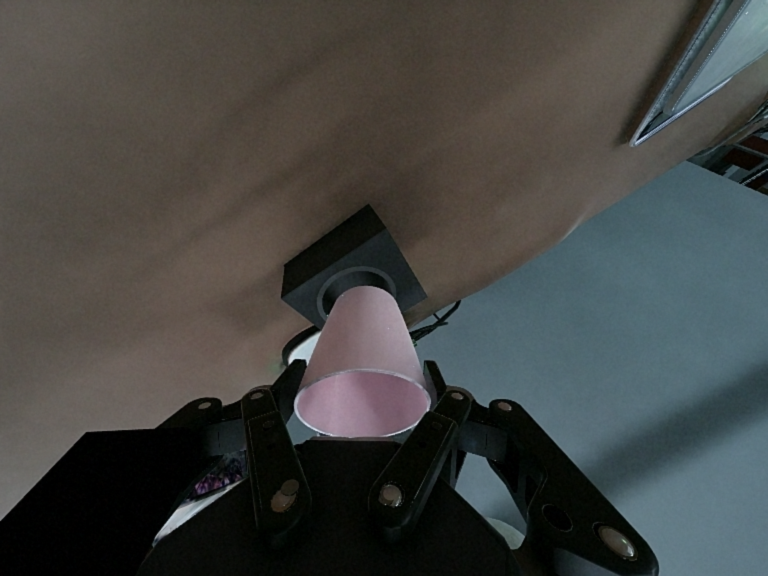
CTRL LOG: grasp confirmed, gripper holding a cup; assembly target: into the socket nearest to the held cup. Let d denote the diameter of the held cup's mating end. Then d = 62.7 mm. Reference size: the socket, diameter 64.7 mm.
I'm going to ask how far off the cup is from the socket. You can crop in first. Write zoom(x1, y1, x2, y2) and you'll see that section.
zoom(230, 170, 460, 400)
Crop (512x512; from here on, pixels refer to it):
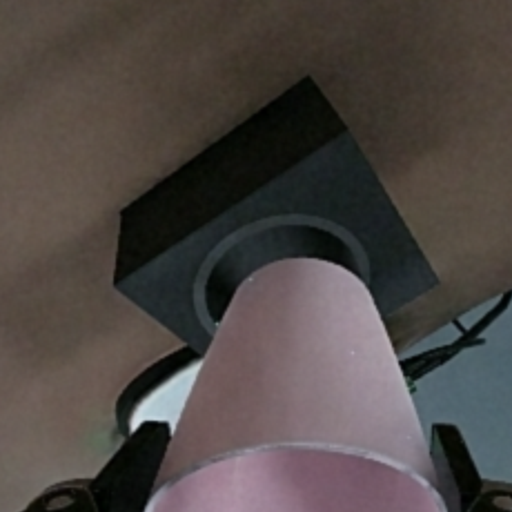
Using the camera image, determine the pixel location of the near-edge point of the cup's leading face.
[287, 256]
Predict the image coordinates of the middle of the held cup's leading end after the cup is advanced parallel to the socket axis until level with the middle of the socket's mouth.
[294, 283]
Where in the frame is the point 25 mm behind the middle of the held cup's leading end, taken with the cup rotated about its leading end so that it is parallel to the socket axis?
[318, 359]
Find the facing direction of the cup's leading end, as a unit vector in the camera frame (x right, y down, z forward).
[-0.05, -0.59, 0.81]
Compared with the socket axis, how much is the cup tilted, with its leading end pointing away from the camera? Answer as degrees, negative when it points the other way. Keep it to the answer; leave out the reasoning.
3
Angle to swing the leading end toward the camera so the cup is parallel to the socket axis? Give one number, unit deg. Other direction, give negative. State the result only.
3
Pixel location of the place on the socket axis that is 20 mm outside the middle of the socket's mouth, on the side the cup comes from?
[294, 324]
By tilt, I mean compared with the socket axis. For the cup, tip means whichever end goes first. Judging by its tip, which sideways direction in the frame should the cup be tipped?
Left
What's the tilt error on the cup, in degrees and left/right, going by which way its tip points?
13° right
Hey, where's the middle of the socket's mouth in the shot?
[285, 291]
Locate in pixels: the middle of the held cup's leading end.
[303, 312]
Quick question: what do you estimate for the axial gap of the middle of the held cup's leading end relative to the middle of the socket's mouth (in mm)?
18.2 mm
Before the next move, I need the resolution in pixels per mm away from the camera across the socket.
1.8
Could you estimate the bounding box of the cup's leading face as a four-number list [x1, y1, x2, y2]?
[232, 255, 372, 360]
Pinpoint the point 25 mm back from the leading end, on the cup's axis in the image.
[302, 360]
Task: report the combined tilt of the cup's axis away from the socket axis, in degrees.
13°
